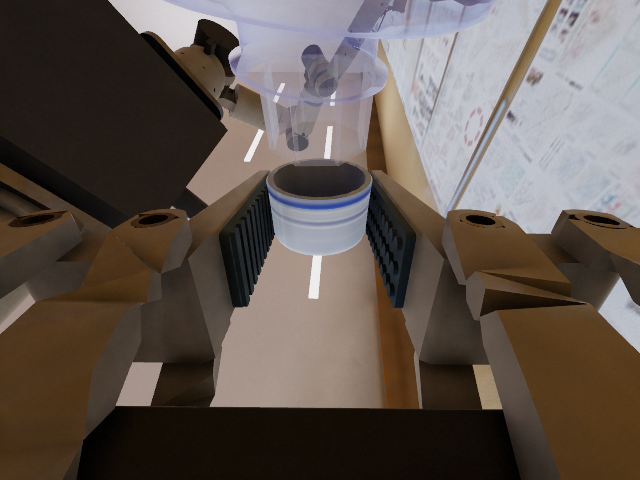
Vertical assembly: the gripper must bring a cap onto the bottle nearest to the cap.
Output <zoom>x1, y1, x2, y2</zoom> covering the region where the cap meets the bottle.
<zoom>200, 80, 410, 290</zoom>
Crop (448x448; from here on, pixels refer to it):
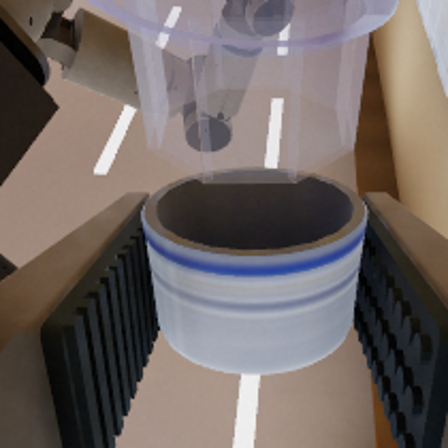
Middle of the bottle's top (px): [252, 128]
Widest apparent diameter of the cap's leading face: 226 px
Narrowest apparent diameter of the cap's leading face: 91 px
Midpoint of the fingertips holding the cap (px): [256, 250]
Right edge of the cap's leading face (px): [366, 203]
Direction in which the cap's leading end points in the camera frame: [-0.01, -0.80, -0.60]
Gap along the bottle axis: 12.0 mm
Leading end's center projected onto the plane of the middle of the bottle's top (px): [253, 129]
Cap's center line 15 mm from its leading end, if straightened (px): [255, 278]
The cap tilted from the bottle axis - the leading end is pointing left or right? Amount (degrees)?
0°
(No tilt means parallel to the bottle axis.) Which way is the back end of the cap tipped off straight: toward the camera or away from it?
The back end is tipped toward the camera.
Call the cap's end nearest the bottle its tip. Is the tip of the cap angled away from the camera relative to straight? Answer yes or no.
yes
